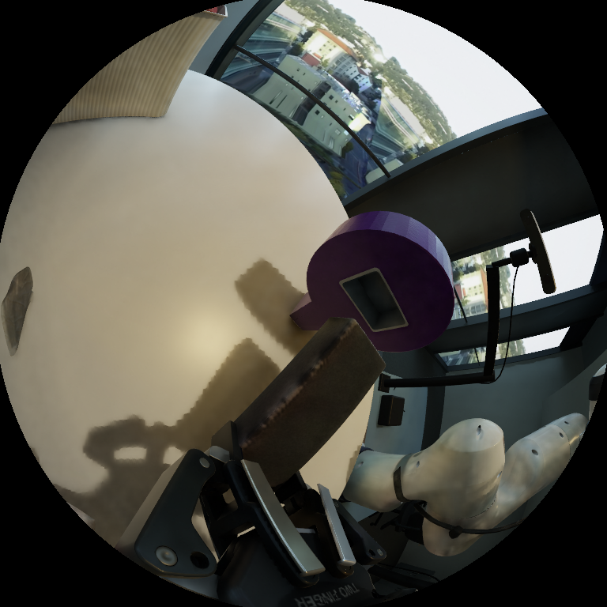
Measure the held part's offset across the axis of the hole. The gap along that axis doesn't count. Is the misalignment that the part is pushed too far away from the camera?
Yes

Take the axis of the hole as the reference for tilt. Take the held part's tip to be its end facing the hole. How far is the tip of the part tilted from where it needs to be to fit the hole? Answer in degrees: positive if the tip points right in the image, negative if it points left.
+14°

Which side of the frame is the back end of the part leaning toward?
Left

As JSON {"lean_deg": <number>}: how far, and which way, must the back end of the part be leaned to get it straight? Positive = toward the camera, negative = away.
{"lean_deg": 14}
